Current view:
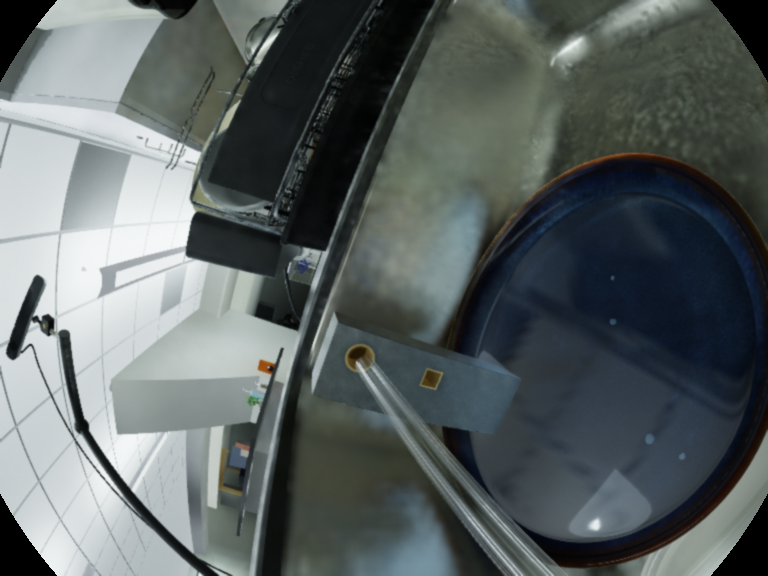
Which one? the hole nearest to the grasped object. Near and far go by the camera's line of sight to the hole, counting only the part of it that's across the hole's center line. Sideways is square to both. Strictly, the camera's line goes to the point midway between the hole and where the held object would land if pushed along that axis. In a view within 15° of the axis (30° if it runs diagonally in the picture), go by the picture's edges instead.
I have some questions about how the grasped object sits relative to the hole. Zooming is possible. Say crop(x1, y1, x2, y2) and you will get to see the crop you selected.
crop(310, 300, 410, 400)
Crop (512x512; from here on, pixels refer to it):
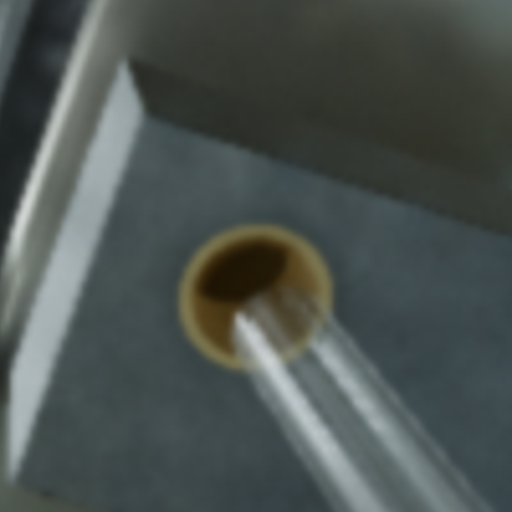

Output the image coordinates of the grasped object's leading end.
(279, 330)

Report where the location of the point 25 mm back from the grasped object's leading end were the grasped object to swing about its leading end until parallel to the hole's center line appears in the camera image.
(340, 457)

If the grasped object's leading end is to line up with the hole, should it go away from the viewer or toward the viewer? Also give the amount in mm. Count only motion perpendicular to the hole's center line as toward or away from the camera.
away, 3 mm

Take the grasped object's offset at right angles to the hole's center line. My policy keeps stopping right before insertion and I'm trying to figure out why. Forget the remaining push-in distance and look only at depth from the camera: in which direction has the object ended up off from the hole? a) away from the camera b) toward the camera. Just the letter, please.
b

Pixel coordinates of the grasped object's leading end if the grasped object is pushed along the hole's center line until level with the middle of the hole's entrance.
(248, 265)

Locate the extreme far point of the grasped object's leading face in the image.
(297, 369)

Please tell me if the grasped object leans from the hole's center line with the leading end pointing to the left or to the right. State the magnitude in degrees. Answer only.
left, 5°

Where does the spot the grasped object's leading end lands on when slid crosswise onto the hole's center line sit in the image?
(287, 367)

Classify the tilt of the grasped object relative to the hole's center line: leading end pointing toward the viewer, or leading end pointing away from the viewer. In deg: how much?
toward, 7°

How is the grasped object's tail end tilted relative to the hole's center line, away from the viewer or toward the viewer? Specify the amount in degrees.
away, 7°

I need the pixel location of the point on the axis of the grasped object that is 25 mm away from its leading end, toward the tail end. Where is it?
(386, 479)

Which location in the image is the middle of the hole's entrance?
(256, 299)

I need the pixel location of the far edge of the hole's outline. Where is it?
(281, 353)

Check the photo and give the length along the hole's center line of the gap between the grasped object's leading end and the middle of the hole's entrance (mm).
18 mm
